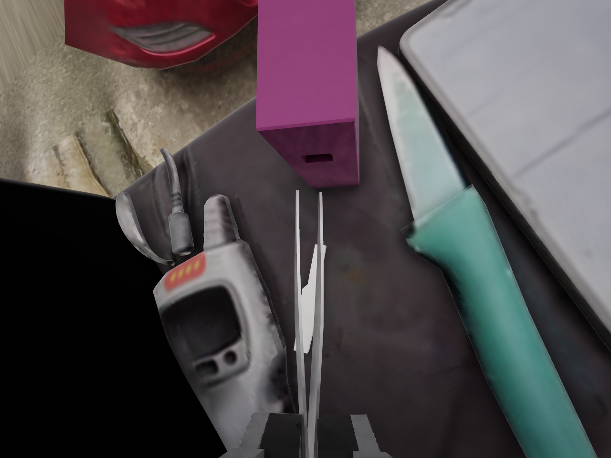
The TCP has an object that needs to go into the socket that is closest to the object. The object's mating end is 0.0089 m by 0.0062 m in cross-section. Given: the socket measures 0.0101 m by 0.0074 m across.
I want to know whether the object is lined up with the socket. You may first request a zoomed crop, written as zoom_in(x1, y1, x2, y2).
zoom_in(210, 150, 370, 310)
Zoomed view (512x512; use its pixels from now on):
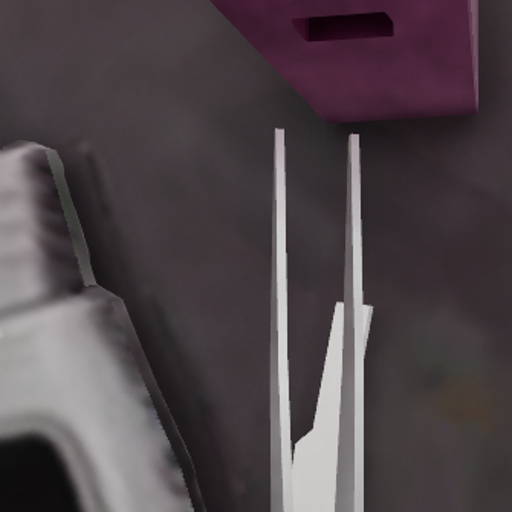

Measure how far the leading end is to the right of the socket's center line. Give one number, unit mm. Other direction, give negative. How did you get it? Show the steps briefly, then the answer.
Leading end at [316, 132], socket at [344, 27]
Gap along the axis ≈ 10.6 mm
Pushed straight in, it lands at [317, 33]
Its miss has a component of 27.1 px left
Scale that way ≈ 9.6 px/mm
Offset = 27.1 / 9.6 = 2.8 mm
So: -2.8

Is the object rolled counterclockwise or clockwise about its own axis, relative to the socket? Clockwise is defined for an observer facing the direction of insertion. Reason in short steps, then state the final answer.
Across its leading end, its midline runs from [274, 130] to [357, 135]
Matched to the socket, that would run from [275, 135] to [358, 130]
So it's rolled about 25° clockwise
So: Clockwise

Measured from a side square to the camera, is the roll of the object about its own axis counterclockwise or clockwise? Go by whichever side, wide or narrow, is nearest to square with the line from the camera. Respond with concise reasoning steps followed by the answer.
Across its leading end, its midline runs from [274, 130] to [357, 135]
Square to the camera, that would run from [274, 132] to [359, 132]
So it's rolled about 12° clockwise
So: Clockwise

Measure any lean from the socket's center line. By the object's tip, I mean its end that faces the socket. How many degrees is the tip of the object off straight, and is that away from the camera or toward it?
6°, away from the camera

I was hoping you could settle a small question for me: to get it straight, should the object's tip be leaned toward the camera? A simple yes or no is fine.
Yes
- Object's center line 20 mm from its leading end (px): [316, 323]
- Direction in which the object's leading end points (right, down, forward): [0.00, -0.99, 0.16]
